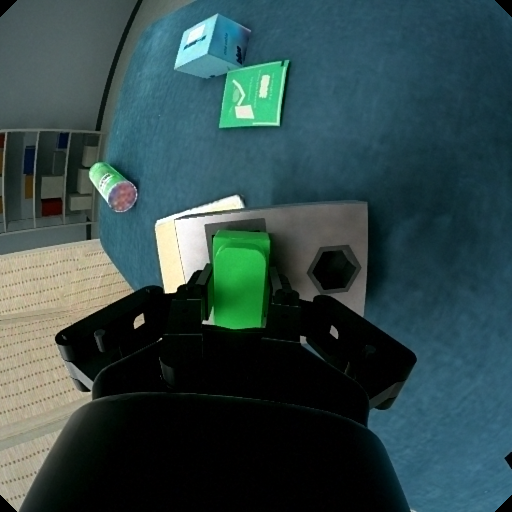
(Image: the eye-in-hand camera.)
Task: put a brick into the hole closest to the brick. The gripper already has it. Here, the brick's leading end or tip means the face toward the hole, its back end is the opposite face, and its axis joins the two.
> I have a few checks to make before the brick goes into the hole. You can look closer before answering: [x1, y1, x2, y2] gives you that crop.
[160, 180, 330, 350]
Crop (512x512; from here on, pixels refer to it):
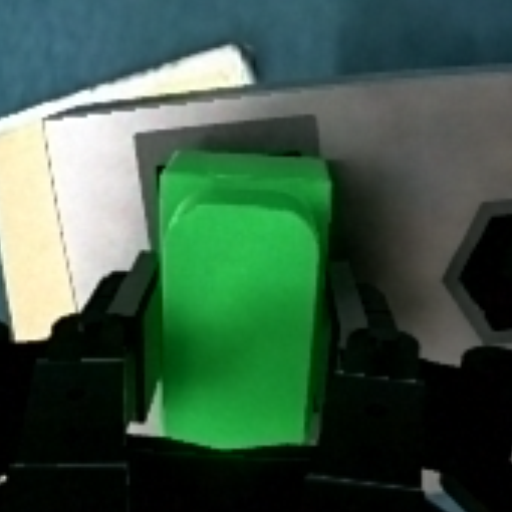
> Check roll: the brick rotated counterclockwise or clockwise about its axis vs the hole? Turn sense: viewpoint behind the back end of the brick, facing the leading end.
clockwise
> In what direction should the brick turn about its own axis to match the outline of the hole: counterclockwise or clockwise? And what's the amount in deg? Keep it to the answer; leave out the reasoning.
9° counterclockwise
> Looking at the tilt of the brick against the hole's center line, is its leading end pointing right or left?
left
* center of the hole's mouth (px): [244, 296]
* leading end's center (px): [243, 293]
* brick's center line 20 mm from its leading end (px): [239, 329]
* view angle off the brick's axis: 22°
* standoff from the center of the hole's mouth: 3 mm
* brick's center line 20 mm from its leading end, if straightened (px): [232, 329]
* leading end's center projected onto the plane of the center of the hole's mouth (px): [244, 288]
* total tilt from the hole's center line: 4°
